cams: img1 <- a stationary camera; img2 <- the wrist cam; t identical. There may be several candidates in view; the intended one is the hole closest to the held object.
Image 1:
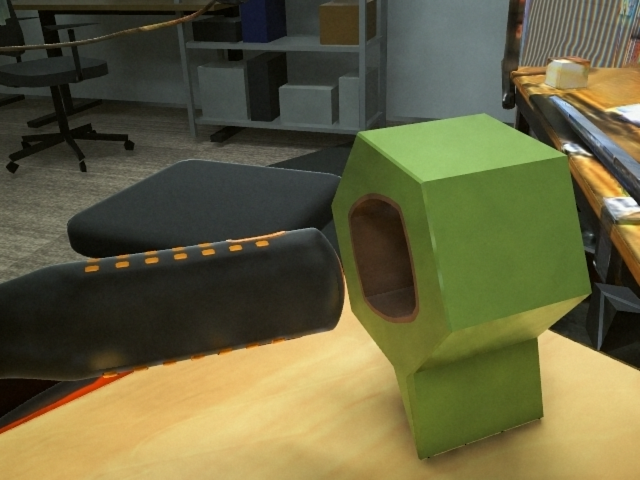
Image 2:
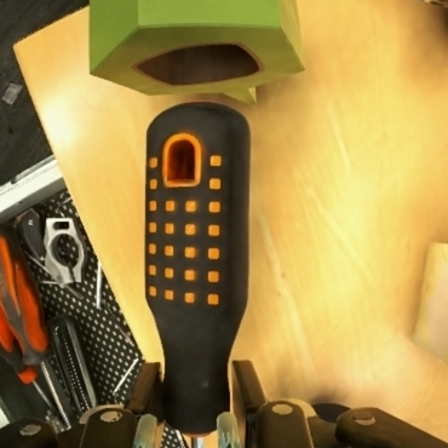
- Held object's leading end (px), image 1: (340, 275)
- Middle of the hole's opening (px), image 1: (380, 258)
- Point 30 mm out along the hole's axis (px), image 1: (269, 282)
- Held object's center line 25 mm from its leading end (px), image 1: (244, 292)
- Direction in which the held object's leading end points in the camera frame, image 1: [0.95, -0.15, 0.28]
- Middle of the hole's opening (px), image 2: (200, 66)
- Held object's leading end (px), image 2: (201, 102)
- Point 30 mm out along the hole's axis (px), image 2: (205, 160)
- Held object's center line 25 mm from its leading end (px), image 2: (200, 181)
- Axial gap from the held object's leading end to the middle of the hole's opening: 11.2 mm
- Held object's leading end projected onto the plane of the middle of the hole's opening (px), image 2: (198, 69)
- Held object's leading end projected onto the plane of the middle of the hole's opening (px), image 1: (379, 266)
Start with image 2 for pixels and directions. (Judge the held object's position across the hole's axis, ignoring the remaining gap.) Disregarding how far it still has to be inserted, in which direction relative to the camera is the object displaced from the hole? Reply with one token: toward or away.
away
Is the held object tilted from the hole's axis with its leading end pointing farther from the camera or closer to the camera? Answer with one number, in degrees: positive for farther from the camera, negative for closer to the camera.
1
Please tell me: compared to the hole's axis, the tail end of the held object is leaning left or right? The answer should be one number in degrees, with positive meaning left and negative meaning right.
4
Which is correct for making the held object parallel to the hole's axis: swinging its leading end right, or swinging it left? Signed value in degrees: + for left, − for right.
4
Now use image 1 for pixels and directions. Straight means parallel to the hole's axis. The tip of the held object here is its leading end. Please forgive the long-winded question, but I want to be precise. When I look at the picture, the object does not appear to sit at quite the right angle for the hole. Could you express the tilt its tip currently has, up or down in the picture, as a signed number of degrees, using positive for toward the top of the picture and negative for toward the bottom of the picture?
-3°
